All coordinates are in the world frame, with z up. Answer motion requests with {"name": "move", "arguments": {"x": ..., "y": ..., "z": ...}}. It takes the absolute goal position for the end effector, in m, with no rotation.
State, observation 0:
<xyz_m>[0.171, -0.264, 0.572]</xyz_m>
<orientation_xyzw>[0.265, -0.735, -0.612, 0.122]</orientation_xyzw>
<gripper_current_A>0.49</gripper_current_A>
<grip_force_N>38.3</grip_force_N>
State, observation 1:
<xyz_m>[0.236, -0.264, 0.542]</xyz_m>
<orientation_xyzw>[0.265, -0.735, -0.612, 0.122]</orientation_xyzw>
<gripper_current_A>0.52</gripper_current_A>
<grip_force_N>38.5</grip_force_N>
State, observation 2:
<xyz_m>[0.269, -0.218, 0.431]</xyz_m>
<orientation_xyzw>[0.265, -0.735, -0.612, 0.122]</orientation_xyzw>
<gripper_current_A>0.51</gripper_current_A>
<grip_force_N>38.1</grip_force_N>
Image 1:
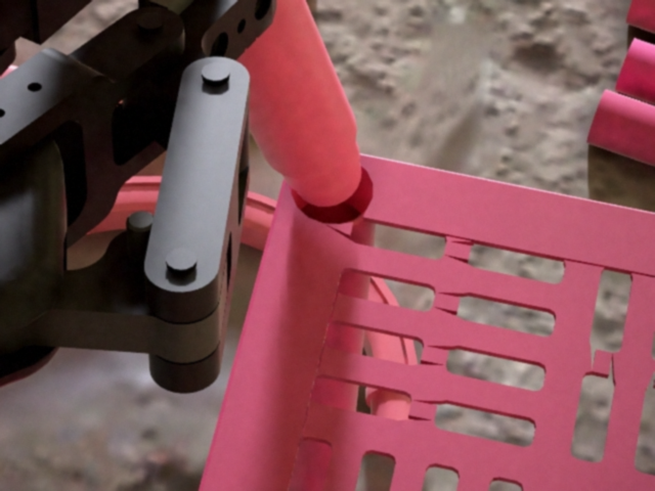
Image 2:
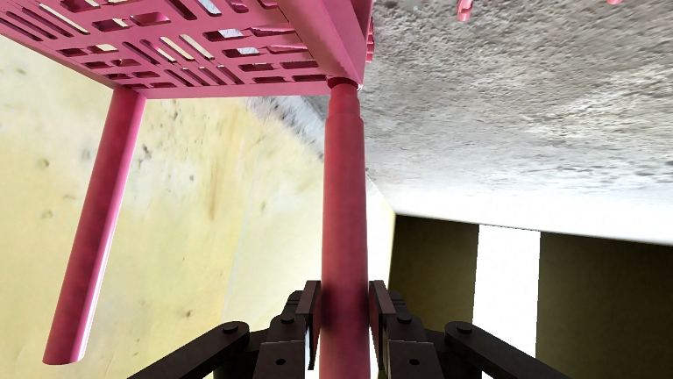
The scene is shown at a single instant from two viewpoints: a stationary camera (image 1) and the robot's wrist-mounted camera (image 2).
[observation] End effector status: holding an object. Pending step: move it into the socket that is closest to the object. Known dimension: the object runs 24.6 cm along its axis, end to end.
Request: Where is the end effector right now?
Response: [0.269, -0.218, 0.431]
